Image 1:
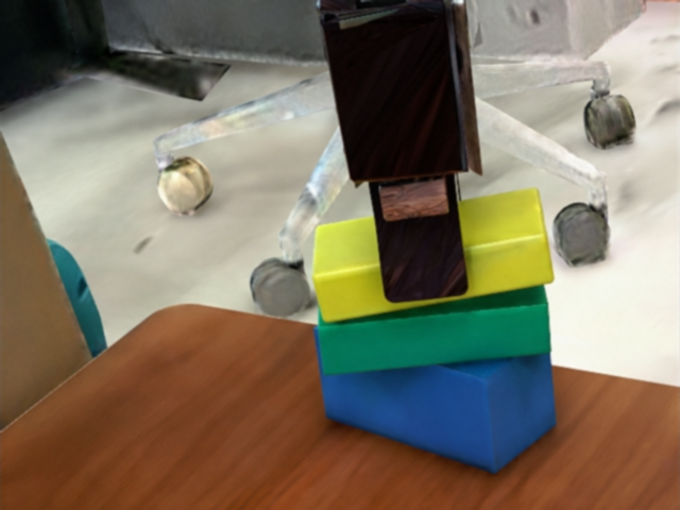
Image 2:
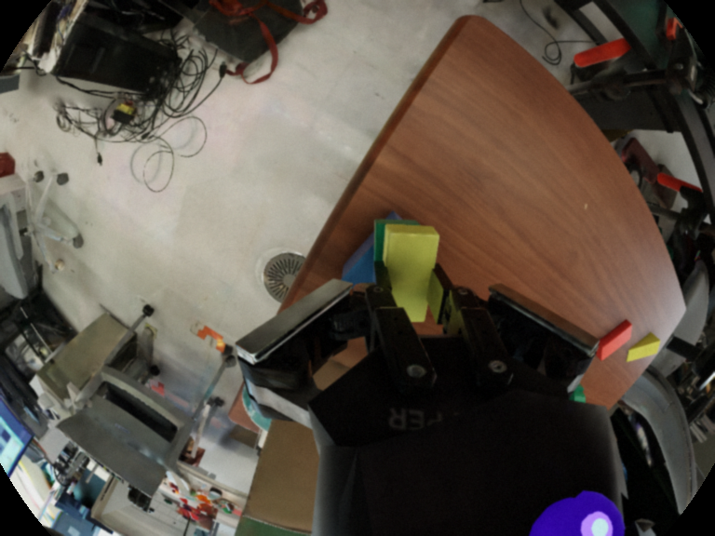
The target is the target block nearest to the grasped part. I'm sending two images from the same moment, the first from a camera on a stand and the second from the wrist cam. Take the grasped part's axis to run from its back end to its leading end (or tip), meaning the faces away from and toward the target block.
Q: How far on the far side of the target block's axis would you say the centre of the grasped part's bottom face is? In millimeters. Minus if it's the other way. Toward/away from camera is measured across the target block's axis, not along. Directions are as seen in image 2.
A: -0.5
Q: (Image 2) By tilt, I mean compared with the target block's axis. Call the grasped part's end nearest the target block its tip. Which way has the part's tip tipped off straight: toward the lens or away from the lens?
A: Toward the lens, by 5°.
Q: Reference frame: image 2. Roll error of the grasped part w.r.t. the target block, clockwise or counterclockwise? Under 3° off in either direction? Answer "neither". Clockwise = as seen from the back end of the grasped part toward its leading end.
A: neither
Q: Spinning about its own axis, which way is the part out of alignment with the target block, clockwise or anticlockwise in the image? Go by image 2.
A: It's out clockwise.
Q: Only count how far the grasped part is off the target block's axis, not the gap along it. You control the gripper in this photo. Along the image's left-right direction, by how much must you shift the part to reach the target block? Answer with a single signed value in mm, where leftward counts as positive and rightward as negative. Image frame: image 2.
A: +5.1 mm
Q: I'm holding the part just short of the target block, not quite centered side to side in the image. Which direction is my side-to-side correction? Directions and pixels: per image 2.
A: Leftward.
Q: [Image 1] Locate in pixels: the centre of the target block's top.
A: (430, 291)
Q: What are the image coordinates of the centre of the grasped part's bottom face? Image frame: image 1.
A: (437, 279)
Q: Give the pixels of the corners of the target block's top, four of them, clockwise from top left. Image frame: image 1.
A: (317, 279), (538, 256), (549, 303), (316, 327)
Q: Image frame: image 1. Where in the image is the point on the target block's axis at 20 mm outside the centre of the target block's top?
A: (423, 223)
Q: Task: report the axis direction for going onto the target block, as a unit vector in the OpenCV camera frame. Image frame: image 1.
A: [0.11, 0.90, 0.43]
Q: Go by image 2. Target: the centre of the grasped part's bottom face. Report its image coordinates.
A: (404, 269)
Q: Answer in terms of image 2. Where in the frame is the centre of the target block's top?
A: (396, 269)
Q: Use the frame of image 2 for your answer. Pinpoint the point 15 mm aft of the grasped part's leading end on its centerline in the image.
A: (408, 281)
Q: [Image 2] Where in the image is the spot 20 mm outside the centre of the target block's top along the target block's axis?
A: (399, 282)
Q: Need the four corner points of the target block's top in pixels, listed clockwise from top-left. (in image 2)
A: (375, 223), (421, 224), (413, 309), (373, 309)
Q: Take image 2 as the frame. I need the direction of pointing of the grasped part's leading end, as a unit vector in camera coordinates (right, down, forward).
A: [0.01, -0.46, 0.89]
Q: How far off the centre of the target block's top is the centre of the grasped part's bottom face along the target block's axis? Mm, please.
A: 5.6 mm
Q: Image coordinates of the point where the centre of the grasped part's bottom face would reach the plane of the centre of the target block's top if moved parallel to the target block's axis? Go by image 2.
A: (403, 266)
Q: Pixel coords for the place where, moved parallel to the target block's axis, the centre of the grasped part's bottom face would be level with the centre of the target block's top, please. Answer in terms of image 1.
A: (439, 298)
